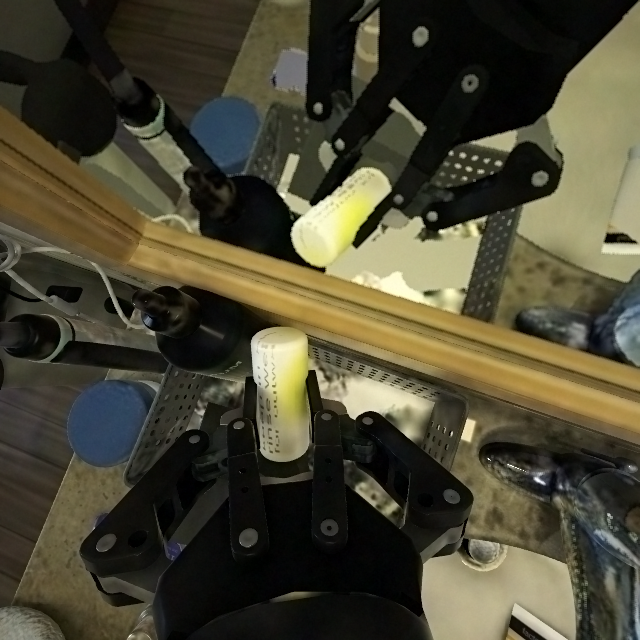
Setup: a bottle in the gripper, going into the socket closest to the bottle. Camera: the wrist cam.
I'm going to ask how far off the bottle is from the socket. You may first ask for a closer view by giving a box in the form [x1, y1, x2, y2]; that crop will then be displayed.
[180, 290, 450, 560]
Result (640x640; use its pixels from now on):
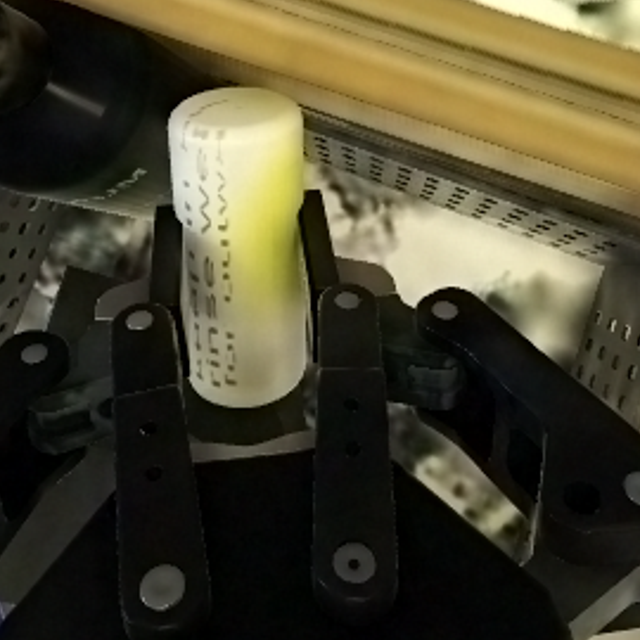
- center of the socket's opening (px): (227,413)
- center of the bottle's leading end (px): (247,373)
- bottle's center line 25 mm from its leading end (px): (242,295)
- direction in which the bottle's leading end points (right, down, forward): [0.02, 0.93, 0.36]
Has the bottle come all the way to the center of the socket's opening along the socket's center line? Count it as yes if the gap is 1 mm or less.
no
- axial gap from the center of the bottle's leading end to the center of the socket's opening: 14.7 mm
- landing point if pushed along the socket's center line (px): (227,419)
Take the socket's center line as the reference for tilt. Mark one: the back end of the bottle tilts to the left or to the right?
left
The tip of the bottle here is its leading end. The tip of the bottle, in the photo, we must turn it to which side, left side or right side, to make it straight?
left
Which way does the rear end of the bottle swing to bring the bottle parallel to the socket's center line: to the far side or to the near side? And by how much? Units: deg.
13 degrees to the far side
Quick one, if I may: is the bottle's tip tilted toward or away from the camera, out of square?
Away
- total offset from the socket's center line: 2.2 mm
